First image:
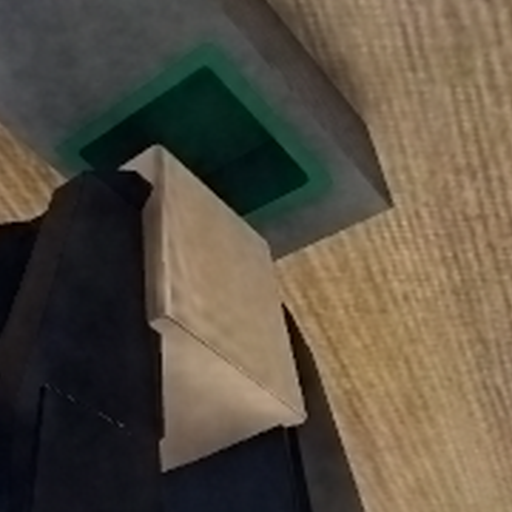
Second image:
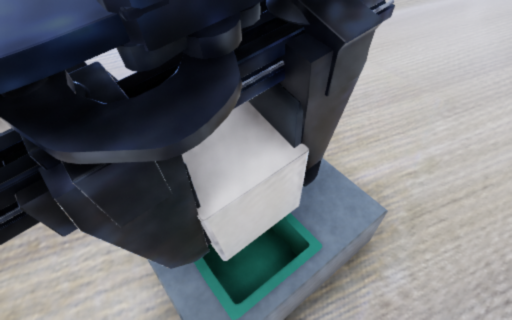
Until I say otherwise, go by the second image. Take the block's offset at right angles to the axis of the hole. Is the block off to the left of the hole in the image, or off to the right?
It's off to the left.

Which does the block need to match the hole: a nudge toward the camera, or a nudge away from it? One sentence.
It needs a nudge toward the camera.

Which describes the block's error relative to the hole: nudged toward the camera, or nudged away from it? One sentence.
It's nudged away from the camera.

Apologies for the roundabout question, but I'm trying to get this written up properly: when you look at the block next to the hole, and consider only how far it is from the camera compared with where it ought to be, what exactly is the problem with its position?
It's too far from the camera

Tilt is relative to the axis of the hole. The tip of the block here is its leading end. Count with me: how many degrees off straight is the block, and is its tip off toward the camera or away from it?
5 degrees, away from the camera.

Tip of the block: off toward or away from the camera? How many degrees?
Away, 5°
